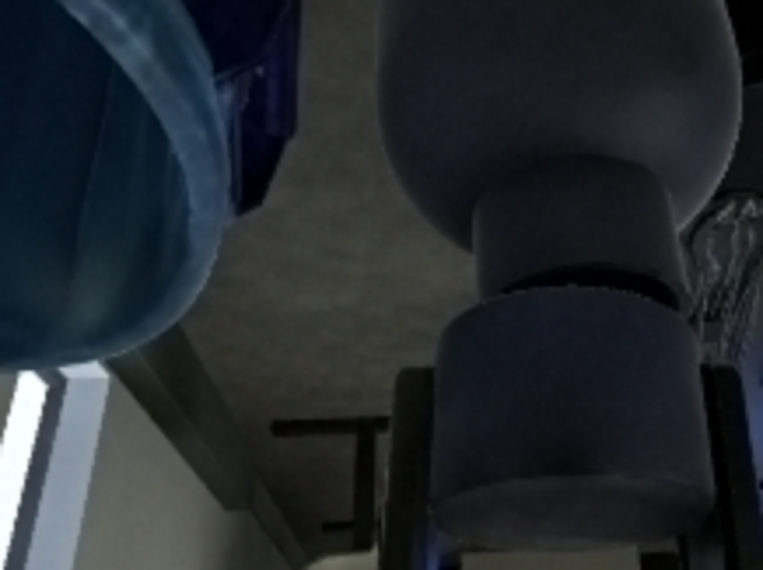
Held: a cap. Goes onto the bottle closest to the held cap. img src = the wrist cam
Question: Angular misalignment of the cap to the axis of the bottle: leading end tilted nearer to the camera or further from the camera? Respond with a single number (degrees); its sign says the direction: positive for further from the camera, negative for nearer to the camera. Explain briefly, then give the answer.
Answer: Leading end at [565, 350]
20 mm back along its center line: [569, 470]
If it were straight, that would be at [578, 470]
The difference has a component of 0.5 px nearer to the camera
At about 2.13 px/mm, that's 0.5 / 2.13 = 0.2 mm
Its tail end leans asin(0.2 / 20) = 1° that way, so its leading end points further from the camera
Answer: 1

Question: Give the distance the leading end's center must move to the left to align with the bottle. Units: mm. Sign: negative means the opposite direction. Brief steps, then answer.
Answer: Leading end at [565, 350], bottle at [585, 320]
Gap along the axis ≈ 7.1 mm
Pushed straight on, it lands at [561, 312]
Its miss has a component of 22.6 px to the left
Scale that way ≈ 5.94 px/mm
Offset = 22.6 / 5.94 = 3.8 mm
Answer: -3.8

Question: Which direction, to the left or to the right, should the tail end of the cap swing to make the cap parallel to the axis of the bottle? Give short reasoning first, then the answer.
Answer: Leading end at [565, 350]
20 mm back along its center line: [569, 470]
If it were straight, that would be at [578, 470]
The difference has a component of 9.1 px to the left
At about 6.67 px/mm, that's 9.1 / 6.67 = 1.4 mm
Its tail end leans asin(1.4 / 20) = 4° that way, so its leading end points to the right
Answer: Right
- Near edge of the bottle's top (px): [579, 263]
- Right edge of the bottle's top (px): [692, 308]
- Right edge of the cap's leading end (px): [696, 343]
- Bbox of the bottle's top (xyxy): [477, 262, 691, 366]
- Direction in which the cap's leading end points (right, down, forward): [-0.02, -0.86, 0.52]
